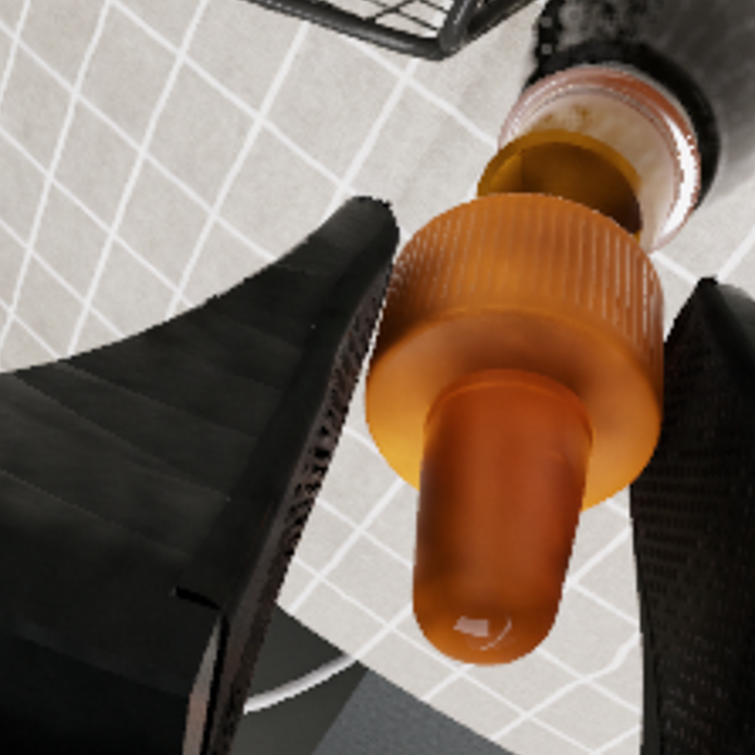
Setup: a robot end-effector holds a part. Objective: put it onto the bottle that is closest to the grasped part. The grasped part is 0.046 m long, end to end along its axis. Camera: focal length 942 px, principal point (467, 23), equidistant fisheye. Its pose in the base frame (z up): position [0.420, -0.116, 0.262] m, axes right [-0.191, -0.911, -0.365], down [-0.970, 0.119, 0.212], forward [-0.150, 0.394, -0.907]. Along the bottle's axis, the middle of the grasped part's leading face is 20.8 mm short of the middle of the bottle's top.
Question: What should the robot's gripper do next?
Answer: Tilt the part's back end 14° left and 6° up in the image, pivoting on its leading end. Shift the part 1.7 mm left and 2.4 mm up in the image. Then slide it straight on.

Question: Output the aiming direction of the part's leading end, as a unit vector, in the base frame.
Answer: [0.14, 0.21, -0.97]

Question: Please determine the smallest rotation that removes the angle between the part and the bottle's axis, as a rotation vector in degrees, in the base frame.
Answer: [-12, 8, 0]

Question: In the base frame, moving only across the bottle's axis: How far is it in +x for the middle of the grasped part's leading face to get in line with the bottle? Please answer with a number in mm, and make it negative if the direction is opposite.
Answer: 2.7

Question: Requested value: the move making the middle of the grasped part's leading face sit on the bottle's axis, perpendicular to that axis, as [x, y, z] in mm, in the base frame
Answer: [2.7, 1.2, 0.0]

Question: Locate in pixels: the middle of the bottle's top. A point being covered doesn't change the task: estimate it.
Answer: (562, 218)

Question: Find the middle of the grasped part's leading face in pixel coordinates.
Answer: (525, 311)

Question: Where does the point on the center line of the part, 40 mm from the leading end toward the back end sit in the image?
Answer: (483, 590)

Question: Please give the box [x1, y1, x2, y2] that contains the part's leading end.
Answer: [388, 190, 664, 412]

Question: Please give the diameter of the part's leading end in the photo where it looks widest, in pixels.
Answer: 277 px

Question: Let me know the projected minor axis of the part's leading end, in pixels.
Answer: 221 px

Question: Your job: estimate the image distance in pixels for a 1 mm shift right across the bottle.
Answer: 7.3

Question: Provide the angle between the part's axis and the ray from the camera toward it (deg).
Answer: 36°

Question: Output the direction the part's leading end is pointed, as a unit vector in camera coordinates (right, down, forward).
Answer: [0.13, -0.32, 0.94]

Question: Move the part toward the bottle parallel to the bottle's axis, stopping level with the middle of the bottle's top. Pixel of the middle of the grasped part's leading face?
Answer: (573, 236)

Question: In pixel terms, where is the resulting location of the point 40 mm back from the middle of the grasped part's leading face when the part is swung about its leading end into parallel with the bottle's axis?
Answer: (367, 538)
